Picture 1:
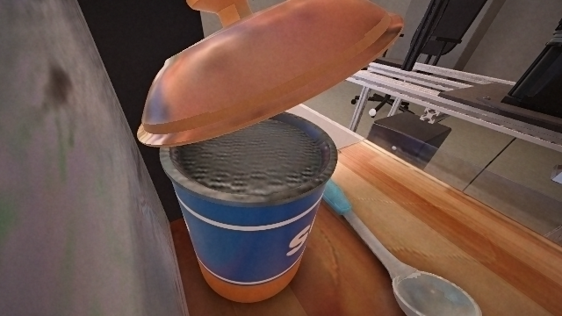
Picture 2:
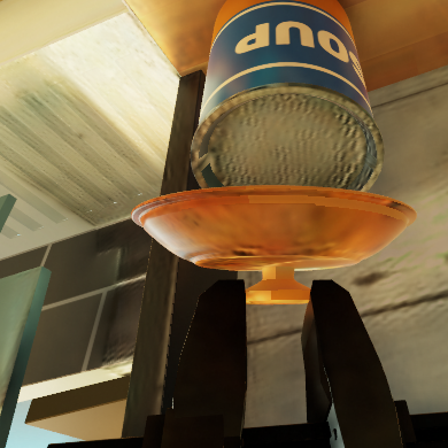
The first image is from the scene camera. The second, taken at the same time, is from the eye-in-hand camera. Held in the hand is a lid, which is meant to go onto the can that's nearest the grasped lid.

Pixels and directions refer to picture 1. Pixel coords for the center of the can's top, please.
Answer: (255, 137)
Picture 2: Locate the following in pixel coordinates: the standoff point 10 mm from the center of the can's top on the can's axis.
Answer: (290, 186)
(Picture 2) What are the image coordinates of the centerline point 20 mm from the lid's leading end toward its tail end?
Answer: (278, 287)
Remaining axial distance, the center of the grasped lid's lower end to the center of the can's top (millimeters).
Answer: 24.9 mm
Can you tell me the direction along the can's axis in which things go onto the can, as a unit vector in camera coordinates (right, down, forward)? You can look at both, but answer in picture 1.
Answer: [-0.10, 0.81, 0.58]
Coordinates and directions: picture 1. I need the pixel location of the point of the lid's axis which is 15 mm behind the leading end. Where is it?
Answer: (236, 18)
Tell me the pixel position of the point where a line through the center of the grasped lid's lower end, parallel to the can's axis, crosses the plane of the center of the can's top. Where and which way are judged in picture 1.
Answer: (256, 132)
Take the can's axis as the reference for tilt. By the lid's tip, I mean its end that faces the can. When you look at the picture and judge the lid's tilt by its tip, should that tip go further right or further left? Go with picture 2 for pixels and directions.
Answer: The tip should go further left.
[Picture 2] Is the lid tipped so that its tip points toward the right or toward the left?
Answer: Its tip points toward the right.
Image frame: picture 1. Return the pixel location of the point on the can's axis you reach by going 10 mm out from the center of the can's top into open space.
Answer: (255, 114)
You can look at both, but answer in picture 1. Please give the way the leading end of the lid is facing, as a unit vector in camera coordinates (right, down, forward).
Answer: [0.35, 0.73, 0.59]
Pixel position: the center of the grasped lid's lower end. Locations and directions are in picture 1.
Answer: (258, 69)
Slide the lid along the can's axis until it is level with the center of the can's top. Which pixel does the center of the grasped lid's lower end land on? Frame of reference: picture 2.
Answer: (277, 164)
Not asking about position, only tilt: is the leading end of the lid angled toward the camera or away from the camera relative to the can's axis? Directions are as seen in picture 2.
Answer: toward
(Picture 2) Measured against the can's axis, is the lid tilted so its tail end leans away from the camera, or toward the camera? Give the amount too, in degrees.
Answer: away, 26.2°
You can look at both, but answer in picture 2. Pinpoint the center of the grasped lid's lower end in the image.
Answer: (279, 221)
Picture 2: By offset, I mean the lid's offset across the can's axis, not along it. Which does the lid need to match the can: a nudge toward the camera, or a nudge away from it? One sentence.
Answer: It needs a nudge away from the camera.
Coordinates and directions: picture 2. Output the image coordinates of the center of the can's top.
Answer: (289, 165)
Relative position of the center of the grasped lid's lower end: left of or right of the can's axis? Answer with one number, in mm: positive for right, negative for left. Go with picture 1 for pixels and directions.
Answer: 0.4
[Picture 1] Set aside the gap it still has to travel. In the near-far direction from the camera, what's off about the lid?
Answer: It's too far from the camera.
